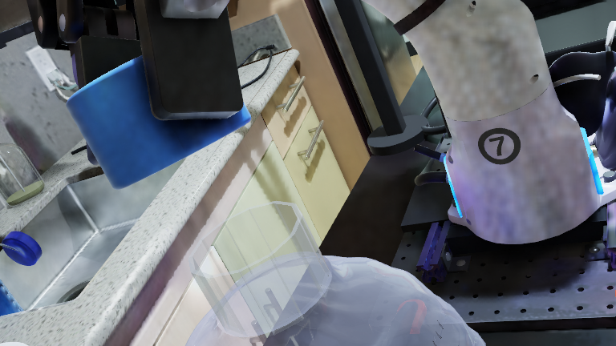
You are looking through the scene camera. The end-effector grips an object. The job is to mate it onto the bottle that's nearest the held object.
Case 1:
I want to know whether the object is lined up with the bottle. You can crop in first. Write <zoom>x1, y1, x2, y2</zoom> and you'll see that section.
<zoom>10, 36, 320, 346</zoom>
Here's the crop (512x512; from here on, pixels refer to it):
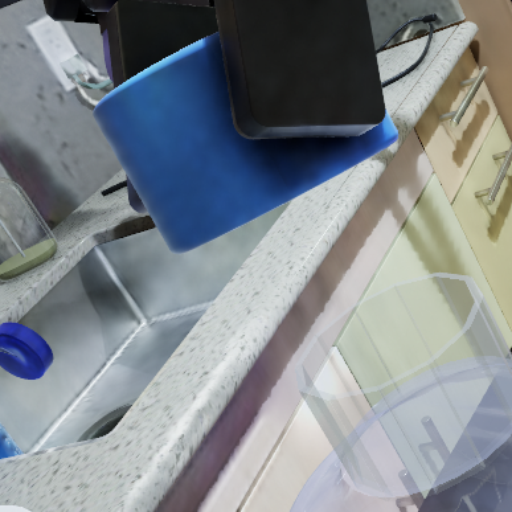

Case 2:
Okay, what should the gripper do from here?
Tilt the object's tail end 14.4° toward the camera, pivoting on its bottom. Shift the object 0.0035 m right and 0.0032 m toward the camera. Then slide it straight on.

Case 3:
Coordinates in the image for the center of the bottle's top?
(387, 332)

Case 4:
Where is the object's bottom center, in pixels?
(290, 197)

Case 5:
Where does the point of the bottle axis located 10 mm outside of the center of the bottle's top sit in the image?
(362, 285)

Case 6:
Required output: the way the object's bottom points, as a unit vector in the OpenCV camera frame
[0.46, 0.88, 0.15]

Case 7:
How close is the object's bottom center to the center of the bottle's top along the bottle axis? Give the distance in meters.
0.0288 m

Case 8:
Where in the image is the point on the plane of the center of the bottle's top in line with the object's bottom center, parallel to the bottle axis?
(365, 335)

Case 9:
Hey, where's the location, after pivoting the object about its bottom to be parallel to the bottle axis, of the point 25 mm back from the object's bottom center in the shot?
(216, 62)

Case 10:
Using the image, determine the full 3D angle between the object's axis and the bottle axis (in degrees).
14.4°
